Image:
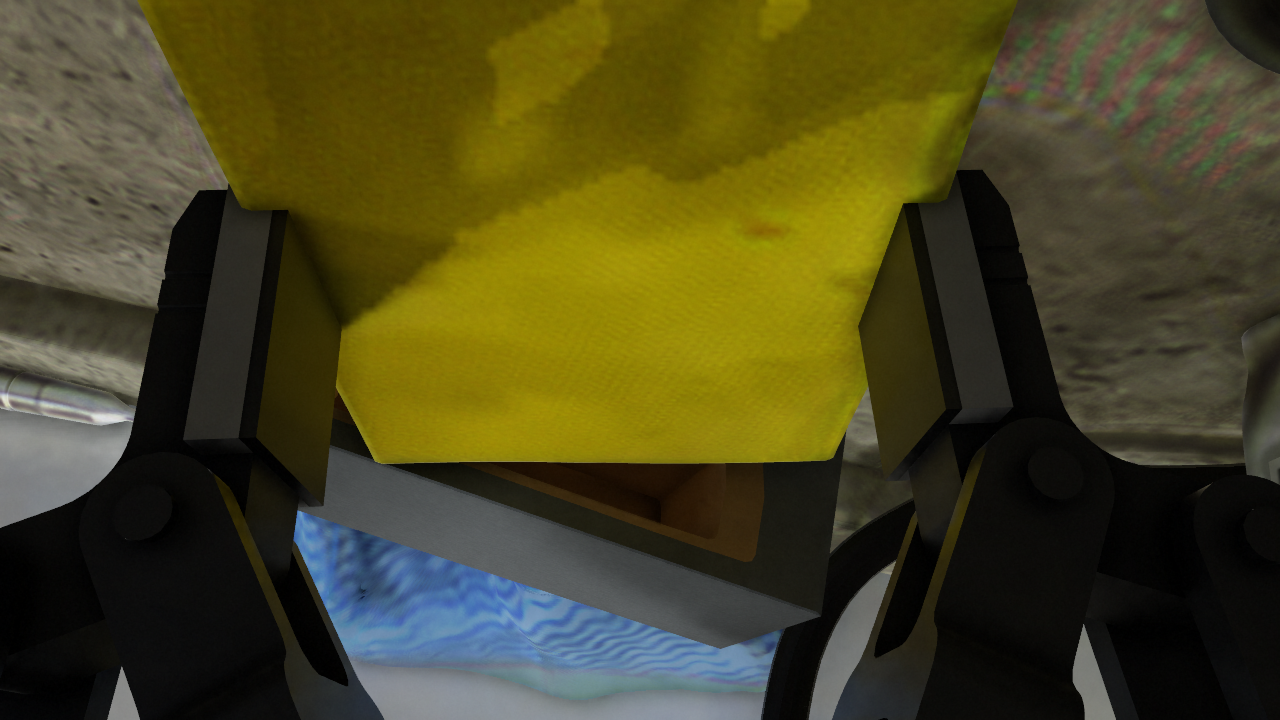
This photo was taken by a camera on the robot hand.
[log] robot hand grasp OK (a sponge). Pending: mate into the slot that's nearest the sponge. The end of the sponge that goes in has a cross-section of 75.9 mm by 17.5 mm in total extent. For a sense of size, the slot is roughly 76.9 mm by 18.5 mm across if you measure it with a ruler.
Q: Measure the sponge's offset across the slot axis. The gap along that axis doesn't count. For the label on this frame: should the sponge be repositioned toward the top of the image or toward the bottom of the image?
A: Top
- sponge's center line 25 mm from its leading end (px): (602, 342)
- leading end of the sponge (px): (604, 426)
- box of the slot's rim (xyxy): [312, 325, 725, 533]
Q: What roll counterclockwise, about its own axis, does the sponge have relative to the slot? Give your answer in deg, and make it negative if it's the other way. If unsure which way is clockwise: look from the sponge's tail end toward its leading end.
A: +14
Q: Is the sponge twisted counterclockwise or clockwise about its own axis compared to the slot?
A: counterclockwise
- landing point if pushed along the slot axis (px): (579, 454)
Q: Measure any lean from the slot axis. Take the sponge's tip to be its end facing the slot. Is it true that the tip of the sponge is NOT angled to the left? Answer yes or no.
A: yes
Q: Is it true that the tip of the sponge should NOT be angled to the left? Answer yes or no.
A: no
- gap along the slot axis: 15 mm
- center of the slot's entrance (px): (532, 429)
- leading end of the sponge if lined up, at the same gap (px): (553, 398)
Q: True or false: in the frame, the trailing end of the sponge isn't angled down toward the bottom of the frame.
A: True
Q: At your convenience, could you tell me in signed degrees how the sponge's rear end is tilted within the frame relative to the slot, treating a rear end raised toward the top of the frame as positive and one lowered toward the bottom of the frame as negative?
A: +8°
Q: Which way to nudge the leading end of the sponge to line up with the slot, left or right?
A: left
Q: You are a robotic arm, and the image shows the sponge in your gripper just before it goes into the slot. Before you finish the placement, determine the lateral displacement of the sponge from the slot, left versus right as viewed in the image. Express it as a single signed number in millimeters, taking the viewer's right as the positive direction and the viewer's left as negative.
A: +9 mm
